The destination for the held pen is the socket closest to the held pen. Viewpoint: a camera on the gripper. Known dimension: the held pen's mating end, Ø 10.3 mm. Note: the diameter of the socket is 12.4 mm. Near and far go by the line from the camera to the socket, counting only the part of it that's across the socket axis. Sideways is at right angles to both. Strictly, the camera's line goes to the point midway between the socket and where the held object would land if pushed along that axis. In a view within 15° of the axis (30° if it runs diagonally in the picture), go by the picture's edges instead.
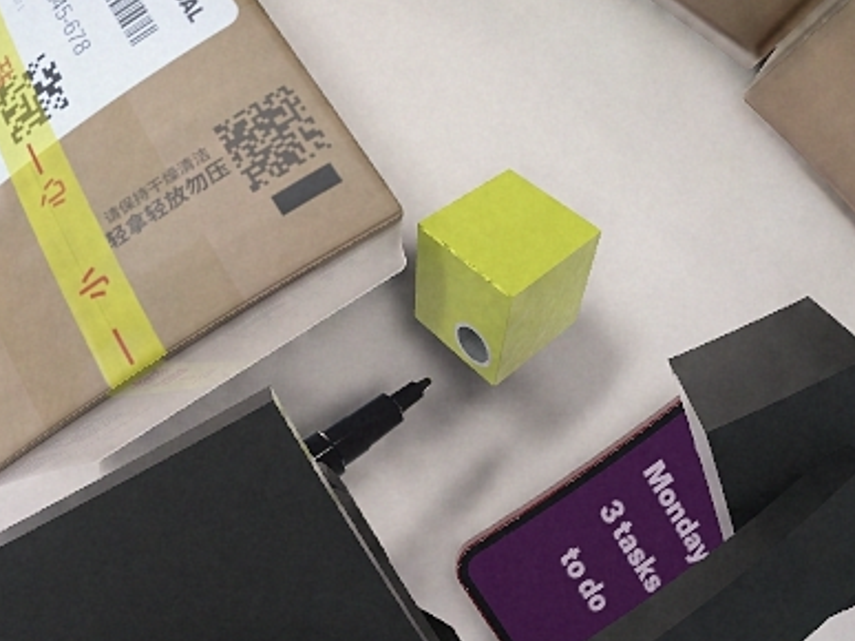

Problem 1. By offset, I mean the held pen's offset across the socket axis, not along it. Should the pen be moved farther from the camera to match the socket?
No

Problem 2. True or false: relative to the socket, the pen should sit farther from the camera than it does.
False
